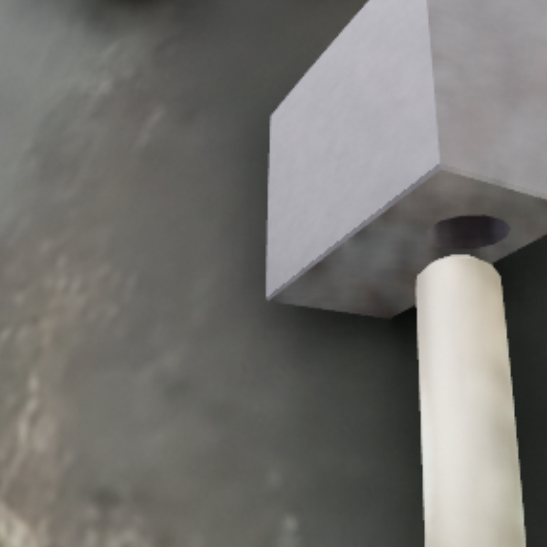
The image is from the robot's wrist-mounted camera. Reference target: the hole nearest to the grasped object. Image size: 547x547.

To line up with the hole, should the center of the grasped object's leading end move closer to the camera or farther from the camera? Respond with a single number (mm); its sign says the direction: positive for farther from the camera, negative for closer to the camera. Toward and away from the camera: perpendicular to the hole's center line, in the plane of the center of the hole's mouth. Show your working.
Leading end at (457, 273), hole at (468, 233)
Gap along the axis ≈ 8.3 mm
Pushed straight in, it lands at (452, 210)
Its miss has a component of 23.9 px closer to the camera
Scale that way ≈ 3.26 px/mm
Offset = 23.9 / 3.26 = 7.3 mm
Answer: 7.3

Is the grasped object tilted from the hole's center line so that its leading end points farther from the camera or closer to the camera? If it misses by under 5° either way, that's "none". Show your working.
If it were straight, the grasped object would be seen about 69° from end-on
It's seen about 56° from end-on
Its rear end leans 69 - 56 = 13° closer to the camera, so its leading end points farther from the camera
Answer: Farther
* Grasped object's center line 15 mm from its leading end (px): (465, 387)
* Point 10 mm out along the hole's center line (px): (474, 305)
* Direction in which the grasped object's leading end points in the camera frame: [-0.03, -0.86, 0.51]
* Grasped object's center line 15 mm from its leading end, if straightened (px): (466, 397)
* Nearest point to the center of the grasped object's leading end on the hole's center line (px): (473, 292)
